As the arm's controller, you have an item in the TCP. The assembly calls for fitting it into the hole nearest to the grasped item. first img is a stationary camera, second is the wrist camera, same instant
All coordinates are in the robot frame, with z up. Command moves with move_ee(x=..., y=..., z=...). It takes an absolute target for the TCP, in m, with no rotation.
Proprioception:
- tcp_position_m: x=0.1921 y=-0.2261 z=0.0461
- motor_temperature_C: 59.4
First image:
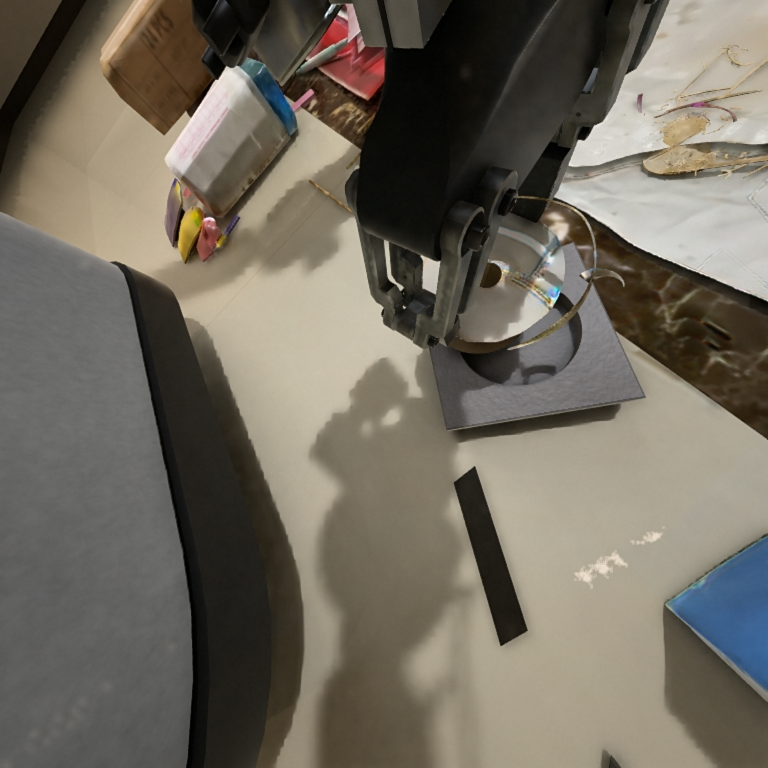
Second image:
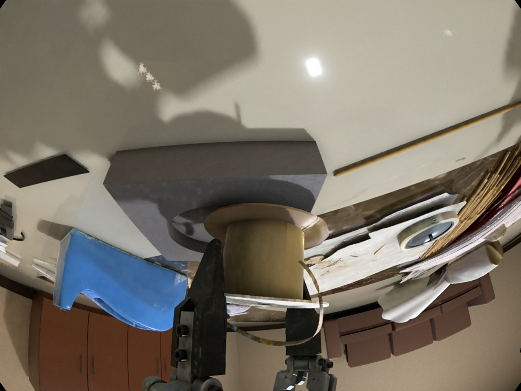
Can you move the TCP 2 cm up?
move_ee(x=0.1921, y=-0.2261, z=0.0661)
